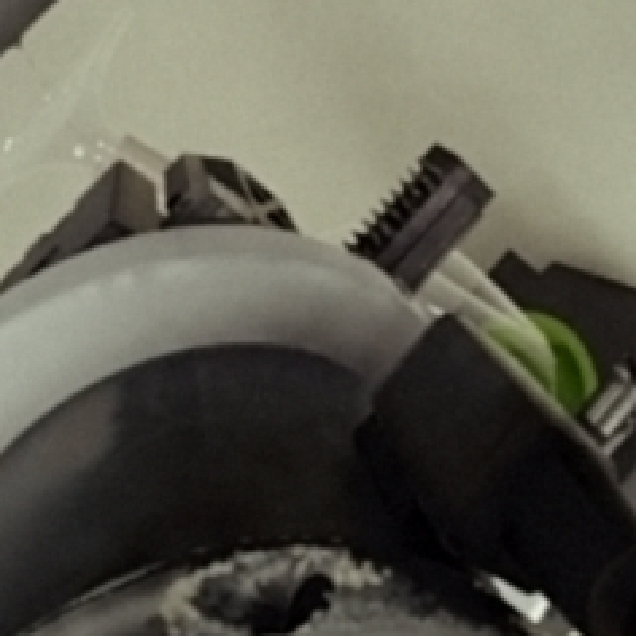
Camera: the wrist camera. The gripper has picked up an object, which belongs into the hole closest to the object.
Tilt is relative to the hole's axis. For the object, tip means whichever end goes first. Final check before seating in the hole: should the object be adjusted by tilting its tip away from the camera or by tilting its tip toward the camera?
It should be adjusted by tilting its tip 10° away from the camera.
